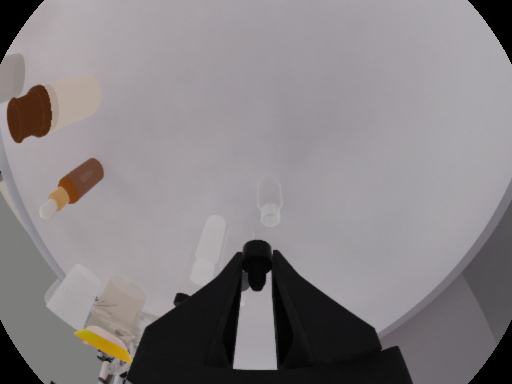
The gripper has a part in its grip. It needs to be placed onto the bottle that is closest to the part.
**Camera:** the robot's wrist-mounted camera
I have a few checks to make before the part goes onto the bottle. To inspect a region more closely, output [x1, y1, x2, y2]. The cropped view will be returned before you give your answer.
[180, 160, 320, 300]
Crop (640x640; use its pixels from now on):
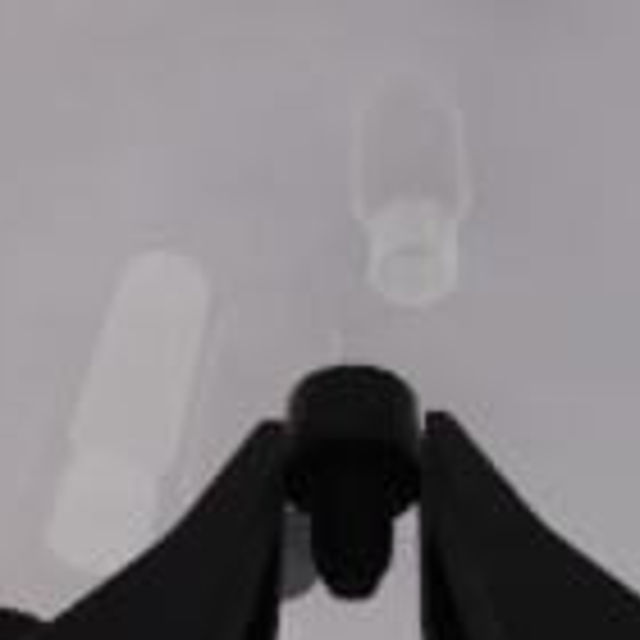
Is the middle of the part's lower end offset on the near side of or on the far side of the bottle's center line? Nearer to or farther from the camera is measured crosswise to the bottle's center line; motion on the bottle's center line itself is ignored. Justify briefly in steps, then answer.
Leading end at [352, 412], bottle at [413, 272]
Gap along the axis ≈ 21.6 mm
Pushed straight on, it lands at [356, 307]
Its miss has a component of 35.7 px to the far side
Scale that way ≈ 4.97 px/mm
Offset = 35.7 / 4.97 = 7.2 mm
Answer: Far side
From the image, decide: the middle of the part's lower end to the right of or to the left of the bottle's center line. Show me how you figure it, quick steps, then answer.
Leading end at [352, 412], bottle at [413, 272]
Gap along the axis ≈ 21.6 mm
Pushed straight on, it lands at [356, 307]
Its miss has a component of 57.2 px left
Scale that way ≈ 6.58 px/mm
Offset = 57.2 / 6.58 = 8.7 mm
Answer: Left
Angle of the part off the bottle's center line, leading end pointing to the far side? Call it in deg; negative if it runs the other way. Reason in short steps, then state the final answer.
If it were straight, the part would be seen about 48° from end-on
It's seen about 45° from end-on
Its back end leans 48 - 45 = 3° to the near side, so its leading end points to the far side
Answer: 3
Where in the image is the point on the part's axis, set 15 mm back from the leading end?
[350, 496]
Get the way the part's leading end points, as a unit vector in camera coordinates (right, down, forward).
[0.02, -0.48, 0.88]
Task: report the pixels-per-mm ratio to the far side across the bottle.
5.1
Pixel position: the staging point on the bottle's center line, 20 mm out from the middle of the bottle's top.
[417, 367]
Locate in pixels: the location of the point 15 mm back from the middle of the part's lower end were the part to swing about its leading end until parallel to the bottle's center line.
[348, 499]
